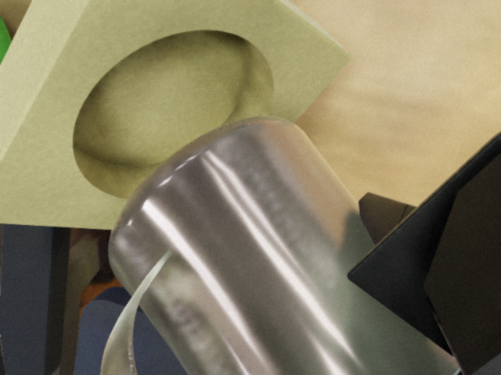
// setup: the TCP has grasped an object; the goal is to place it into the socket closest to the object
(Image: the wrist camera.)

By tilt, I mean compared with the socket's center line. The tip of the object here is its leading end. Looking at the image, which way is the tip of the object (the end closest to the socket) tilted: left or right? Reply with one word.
left

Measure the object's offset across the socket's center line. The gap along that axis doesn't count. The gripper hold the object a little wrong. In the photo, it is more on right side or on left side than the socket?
Left side

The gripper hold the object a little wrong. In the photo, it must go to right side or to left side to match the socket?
Right side

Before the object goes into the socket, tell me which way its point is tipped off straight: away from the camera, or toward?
Toward

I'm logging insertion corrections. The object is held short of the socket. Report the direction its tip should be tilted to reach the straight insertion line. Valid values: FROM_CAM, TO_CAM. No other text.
FROM_CAM
